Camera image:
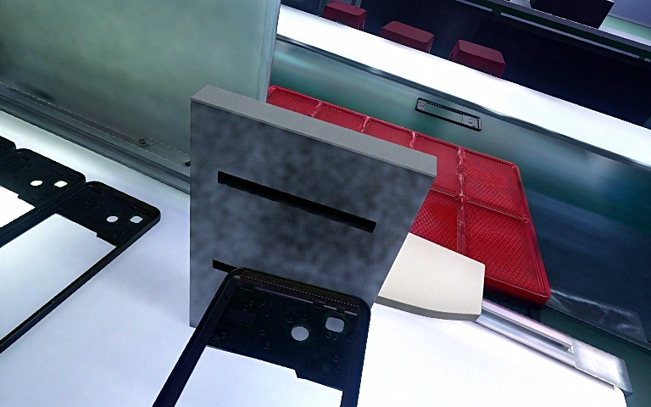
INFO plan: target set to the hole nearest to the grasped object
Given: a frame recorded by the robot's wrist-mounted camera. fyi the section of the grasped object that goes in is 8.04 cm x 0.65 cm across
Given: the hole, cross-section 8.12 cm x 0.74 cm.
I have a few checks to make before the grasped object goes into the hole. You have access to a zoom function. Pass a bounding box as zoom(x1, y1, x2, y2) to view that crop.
zoom(130, 67, 470, 407)
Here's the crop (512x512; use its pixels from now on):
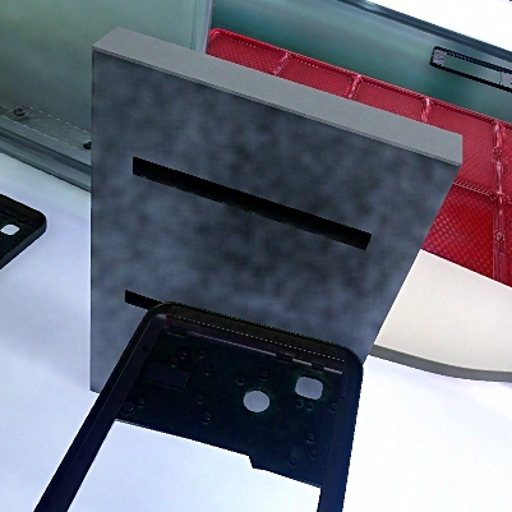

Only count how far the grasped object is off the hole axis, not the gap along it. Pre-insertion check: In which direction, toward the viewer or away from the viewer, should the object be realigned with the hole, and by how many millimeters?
Away from the viewer, 16.7 mm

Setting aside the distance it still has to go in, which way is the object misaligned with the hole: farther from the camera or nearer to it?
Nearer

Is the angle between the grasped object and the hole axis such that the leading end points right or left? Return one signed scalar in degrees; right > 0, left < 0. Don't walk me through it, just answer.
-1

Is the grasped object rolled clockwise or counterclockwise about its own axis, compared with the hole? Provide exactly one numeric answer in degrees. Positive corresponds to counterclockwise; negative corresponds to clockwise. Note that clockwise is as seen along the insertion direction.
5
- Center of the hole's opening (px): (221, 328)
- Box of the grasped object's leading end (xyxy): [166, 298, 354, 358]
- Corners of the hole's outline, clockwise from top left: (125, 289), (322, 356), (317, 367), (124, 302)
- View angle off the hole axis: 52 degrees
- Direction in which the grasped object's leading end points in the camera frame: [0.21, -0.58, 0.78]
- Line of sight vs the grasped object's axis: 51 degrees
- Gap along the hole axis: 6.8 mm
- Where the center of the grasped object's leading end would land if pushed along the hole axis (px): (263, 314)
